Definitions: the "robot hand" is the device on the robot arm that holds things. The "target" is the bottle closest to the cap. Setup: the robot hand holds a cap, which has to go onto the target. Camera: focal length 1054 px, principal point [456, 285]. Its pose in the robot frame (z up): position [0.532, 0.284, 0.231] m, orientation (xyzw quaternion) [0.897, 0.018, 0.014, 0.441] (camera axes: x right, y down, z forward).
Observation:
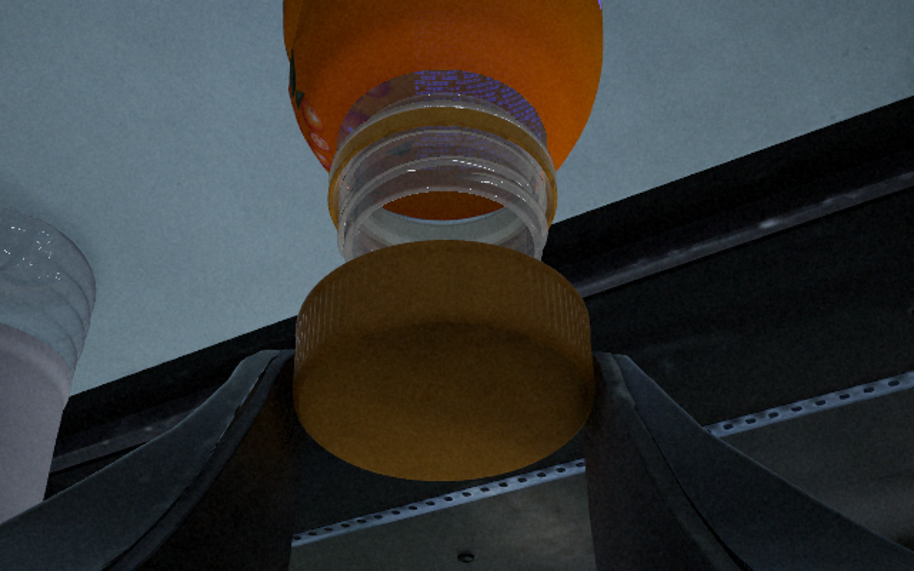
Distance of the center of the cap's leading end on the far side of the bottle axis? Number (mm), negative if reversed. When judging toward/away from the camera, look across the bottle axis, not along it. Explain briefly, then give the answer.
Leading end at [443, 336], bottle at [442, 254]
Gap along the axis ≈ 29.7 mm
Pushed straight on, it lands at [442, 177]
Its miss has a component of 77.0 px toward the camera
Scale that way ≈ 4.13 px/mm
Offset = 77.0 / 4.13 = 18.6 mm
Answer: -18.6

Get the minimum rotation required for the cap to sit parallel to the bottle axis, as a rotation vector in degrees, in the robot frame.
[2, -1, 0]

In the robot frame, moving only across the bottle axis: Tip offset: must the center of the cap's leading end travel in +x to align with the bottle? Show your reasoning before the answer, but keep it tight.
Move right ≈ 0.0 mm, along [1.00, 0.04, 0.00]
Move away from the camera ≈ 18.7 mm, along [0.04, -1.00, 0.00]
x: 0.0 × 1.0 + 18.7 × 0.04 = 0.7 mm
Answer: yes

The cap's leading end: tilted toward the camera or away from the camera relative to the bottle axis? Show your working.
If it were straight, the cap would be seen about 55° from end-on
It's seen about 53° from end-on
Its tail end leans 55 - 53 = 2° toward the camera, so its leading end points away from the camera
Answer: away

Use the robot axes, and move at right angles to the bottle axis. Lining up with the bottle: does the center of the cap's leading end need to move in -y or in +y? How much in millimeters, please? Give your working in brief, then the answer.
Move right ≈ 0.0 mm, along [1.00, 0.04, 0.00]
Move away from the camera ≈ 18.7 mm, along [0.04, -1.00, 0.00]
y: 0.0 × 0.04 + 18.7 × -1.0 = -18.7 mm
Answer: 18.7 mm -y

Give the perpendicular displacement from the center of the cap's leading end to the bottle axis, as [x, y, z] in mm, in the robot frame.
[0.6, -18.6, 0.0]
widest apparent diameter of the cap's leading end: 293 px
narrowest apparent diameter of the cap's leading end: 175 px
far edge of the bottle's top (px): [443, 314]
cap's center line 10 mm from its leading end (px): [444, 398]
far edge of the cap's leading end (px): [443, 415]
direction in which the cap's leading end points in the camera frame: [-0.02, -0.77, 0.64]
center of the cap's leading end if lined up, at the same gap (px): [443, 407]
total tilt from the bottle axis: 2°
